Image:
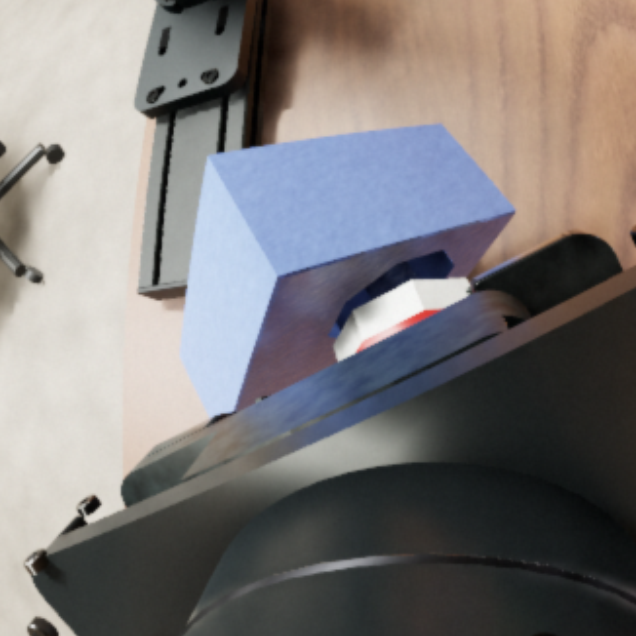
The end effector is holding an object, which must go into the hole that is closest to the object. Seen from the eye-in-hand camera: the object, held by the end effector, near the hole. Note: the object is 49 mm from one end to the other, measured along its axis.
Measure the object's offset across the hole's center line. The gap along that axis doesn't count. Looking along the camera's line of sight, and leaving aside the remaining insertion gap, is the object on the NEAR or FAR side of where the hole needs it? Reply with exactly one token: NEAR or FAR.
NEAR
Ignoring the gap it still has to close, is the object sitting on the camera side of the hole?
Yes
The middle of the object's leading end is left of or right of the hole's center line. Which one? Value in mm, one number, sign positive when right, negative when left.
-0.2
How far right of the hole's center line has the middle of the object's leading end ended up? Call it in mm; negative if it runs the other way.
-0.2
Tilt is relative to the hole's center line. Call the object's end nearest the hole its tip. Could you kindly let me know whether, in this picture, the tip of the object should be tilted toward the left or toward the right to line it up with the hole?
The tip should be tilted toward the left.
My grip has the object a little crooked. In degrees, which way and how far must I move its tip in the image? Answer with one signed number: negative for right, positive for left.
11°
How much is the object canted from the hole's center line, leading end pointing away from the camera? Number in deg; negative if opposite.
10
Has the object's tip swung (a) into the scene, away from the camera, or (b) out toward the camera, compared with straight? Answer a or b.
a
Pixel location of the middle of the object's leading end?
[408, 322]
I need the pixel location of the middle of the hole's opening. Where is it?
[393, 299]
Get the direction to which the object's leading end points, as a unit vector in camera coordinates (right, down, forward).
[-0.31, -0.83, 0.46]
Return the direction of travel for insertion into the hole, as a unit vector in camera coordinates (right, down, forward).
[-0.52, -0.79, 0.31]
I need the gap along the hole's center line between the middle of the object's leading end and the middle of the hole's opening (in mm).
11.5 mm
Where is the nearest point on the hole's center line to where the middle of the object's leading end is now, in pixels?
[414, 330]
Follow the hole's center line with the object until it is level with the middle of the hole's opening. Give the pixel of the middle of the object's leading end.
[386, 290]
